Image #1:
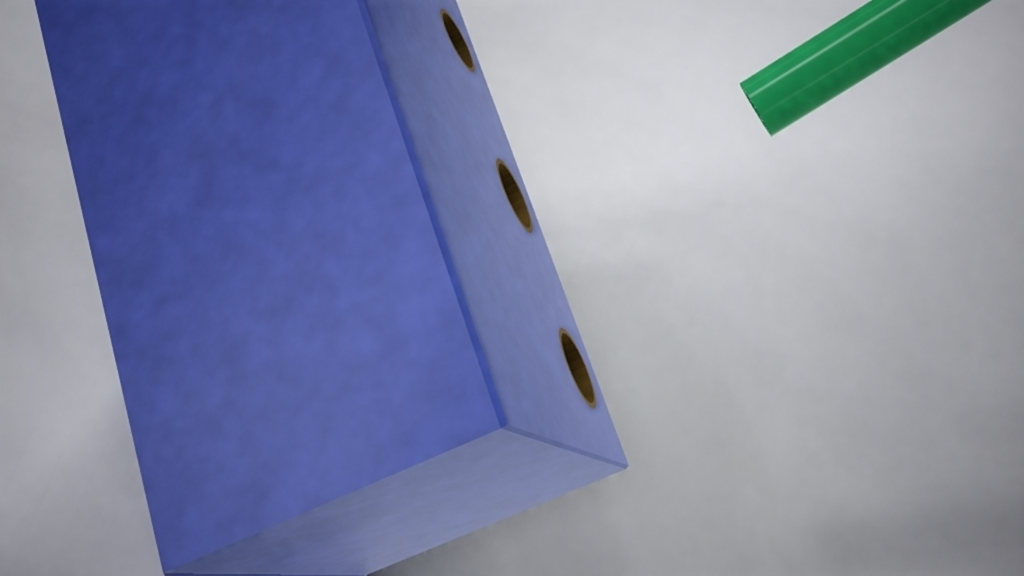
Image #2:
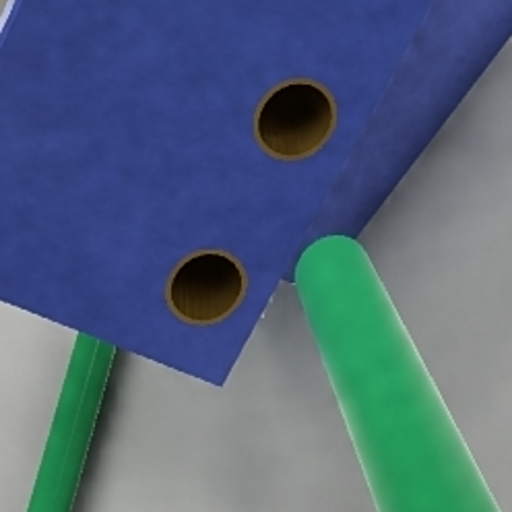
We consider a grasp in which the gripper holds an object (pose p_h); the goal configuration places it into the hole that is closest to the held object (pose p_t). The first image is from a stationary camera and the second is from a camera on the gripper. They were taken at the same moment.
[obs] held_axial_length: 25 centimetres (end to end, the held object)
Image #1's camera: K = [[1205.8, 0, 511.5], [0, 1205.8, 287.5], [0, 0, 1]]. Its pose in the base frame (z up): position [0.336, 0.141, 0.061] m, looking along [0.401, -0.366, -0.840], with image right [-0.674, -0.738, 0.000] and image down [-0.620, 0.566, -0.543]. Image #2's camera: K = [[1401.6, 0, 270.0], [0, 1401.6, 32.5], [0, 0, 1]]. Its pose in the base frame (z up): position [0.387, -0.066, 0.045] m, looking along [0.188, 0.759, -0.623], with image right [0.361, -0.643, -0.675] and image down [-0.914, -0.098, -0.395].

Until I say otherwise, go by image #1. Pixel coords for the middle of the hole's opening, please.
x=514, y=195
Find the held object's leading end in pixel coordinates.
x=755, y=110
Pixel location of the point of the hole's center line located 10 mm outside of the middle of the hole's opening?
x=577, y=165
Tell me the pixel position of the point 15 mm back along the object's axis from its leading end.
x=853, y=50
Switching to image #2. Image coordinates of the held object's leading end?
x=332, y=272
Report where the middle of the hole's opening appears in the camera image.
x=295, y=119
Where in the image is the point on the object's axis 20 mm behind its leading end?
x=364, y=352
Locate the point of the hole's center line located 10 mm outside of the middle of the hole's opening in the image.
x=301, y=149
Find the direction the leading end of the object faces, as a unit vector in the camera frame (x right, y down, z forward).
[-0.11, -0.21, 0.97]
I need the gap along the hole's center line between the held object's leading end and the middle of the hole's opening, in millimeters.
35.2
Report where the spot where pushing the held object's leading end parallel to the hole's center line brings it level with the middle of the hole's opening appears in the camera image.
x=303, y=145
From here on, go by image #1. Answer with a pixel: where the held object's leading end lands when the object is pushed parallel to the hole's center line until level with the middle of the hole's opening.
x=527, y=218
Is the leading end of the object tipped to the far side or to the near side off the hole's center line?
Near side
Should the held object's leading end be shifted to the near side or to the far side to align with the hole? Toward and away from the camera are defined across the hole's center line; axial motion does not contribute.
Near side
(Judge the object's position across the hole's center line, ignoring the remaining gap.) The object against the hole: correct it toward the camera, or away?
toward the camera
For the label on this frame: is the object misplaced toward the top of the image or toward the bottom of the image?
Bottom
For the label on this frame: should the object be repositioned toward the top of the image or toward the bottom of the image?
Top
